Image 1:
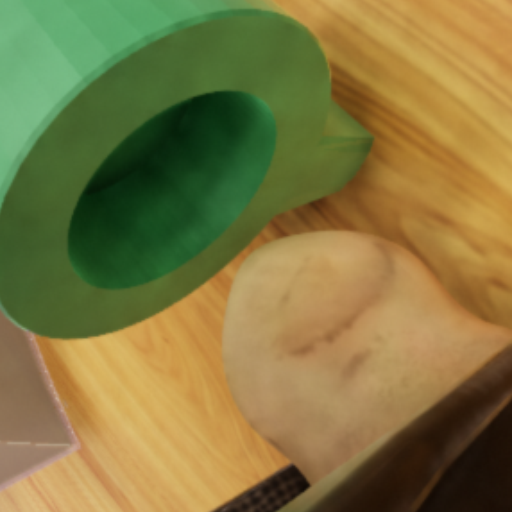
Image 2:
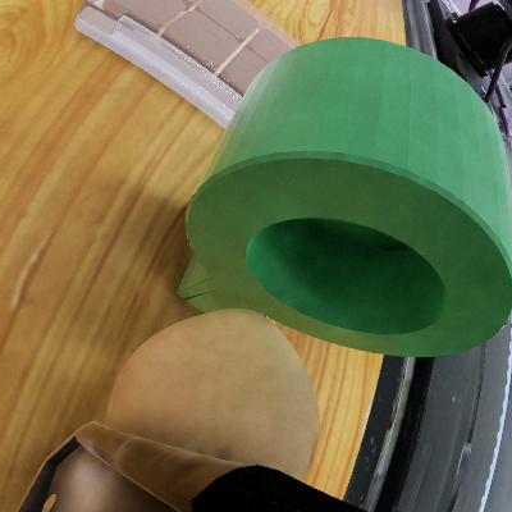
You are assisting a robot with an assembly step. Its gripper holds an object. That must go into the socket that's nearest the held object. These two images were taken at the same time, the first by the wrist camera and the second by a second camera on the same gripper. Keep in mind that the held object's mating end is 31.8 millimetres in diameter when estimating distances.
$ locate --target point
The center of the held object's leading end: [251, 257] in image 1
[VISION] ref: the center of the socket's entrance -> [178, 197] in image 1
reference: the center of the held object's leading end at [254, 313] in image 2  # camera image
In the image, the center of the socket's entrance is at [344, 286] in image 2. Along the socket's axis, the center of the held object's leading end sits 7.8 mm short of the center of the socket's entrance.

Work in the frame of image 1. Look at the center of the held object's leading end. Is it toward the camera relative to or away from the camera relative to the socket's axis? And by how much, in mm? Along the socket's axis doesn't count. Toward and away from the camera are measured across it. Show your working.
Image 1: leading end at [251, 257], socket at [178, 197]
Image 2: leading end at [254, 313], socket at [344, 286]
Let g be the gap along the axis, d the offset away from image 1's camera, and s the offset to the right in image 1
s ≈ 2.0 mm
In image 1 it looks 13.3 mm out along the axis: 0.85 g + 0.53 d - 0.01 s = 13.3
In image 2 it looks -12.7 mm across the axis (right is positive): -1.0 d + 0.01 s = -12.7
Solving: g = 7.7 mm, d = 12.7 mm
So: Away, 12.7 mm

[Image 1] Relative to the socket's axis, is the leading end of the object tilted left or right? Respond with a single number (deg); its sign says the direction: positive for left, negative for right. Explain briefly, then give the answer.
Leading end at [251, 257]
20 mm back along its center line: [349, 357]
If it were straight, that would be at [347, 359]
The difference has a component of 2.9 px right
At about 7.47 px/mm, that's 2.9 / 7.47 = 0.4 mm
Its back end leans asin(0.4 / 20) = 1° that way, so its leading end points left
So: 1

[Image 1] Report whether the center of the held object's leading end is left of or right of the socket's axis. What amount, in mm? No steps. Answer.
Right, 2.0 mm
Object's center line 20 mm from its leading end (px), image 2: [209, 432]
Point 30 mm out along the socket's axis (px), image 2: [284, 476]
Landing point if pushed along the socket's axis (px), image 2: [268, 272]
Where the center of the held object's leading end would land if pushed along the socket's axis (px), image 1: [219, 221]

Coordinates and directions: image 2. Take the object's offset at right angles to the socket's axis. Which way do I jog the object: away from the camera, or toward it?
toward

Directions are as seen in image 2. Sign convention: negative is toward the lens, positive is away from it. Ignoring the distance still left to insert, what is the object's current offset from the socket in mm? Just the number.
3.5
